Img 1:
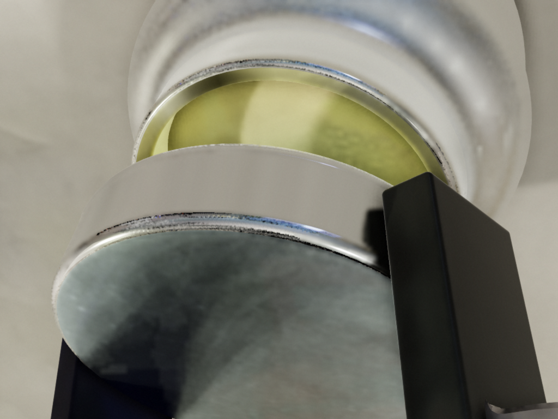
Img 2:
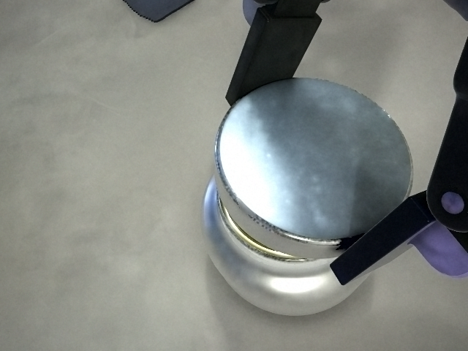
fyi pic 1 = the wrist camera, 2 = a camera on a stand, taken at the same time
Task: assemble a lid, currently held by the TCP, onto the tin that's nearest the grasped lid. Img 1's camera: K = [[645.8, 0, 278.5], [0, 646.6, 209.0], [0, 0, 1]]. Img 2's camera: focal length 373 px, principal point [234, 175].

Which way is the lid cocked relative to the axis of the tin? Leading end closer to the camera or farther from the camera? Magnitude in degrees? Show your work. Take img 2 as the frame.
Leading end at [305, 170]
10 mm back along its center line: [312, 154]
If it were straight, that would be at [307, 156]
The difference has a component of 1.9 px farther from the camera
At about 2.67 px/mm, that's 1.9 / 2.67 = 0.7 mm
Its tail end leans asin(0.7 / 10) = 4° that way, so its leading end points closer to the camera
Answer: closer, 4°
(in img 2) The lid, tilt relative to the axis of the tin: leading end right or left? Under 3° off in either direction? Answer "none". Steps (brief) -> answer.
Leading end at [305, 170]
10 mm back along its center line: [312, 154]
If it were straight, that would be at [307, 156]
The difference has a component of 5.1 px right
At about 3.14 px/mm, that's 5.1 / 3.14 = 1.6 mm
Its tail end leans asin(1.6 / 10) = 9° that way, so its leading end points left
Answer: left
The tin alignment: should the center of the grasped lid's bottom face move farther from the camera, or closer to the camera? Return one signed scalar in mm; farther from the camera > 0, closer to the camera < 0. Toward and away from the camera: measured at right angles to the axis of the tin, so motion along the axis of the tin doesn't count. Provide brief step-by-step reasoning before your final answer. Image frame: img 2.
Img 2: leading end at [305, 170], tin at [291, 185]
Img 1: leading end at [270, 287], tin at [286, 216]
Let g be the gap along the axis, d the offset away from img 2's camera, and s the offset to the right in img 2
s ≈ 4.6 mm
In img 2 it looks 5.3 mm out along the axis: 0.43 g + 0.9 d - 0.03 s = 5.3
In img 1 it looks 11.8 mm out along the axis: 0.67 g - 0.26 d + 0.7 s = 11.8
Solving: g = 12.8 mm, d = -0.1 mm
Answer: 0.1
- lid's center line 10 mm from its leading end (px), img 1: [259, 340]
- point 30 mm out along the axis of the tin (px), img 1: [236, 350]
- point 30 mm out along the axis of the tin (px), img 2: [293, 143]
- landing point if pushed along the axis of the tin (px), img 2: [304, 186]
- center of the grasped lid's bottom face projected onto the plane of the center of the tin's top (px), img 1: [288, 236]
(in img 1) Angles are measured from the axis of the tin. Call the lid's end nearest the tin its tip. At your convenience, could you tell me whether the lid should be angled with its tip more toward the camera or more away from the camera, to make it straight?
Away
